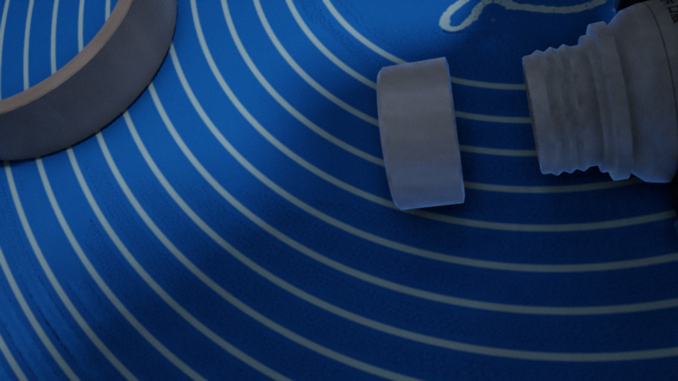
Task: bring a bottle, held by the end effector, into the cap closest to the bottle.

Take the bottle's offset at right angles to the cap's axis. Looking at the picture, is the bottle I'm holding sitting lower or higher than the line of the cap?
higher

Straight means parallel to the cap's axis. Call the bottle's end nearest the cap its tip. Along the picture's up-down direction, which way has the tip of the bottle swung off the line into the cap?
Downward

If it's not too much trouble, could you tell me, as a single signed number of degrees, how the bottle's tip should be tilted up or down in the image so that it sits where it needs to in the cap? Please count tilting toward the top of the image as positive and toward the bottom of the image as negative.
+3°

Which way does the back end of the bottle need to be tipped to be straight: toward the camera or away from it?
The back end needs to be tipped away from the camera.

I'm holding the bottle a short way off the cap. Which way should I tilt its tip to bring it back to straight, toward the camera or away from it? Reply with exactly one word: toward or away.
toward
